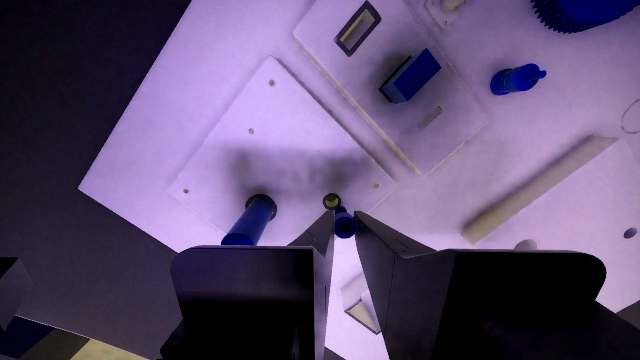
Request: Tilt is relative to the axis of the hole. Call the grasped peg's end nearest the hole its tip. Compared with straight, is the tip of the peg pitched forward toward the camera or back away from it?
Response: The tip is pitched back away from the camera.

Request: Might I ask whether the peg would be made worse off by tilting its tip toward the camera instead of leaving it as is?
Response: No

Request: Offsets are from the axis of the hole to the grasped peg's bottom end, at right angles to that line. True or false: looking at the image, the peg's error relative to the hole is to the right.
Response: True

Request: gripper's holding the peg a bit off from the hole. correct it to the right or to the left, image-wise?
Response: to the left

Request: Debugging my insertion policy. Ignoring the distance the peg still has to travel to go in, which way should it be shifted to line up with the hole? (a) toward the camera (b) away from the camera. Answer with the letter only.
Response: a
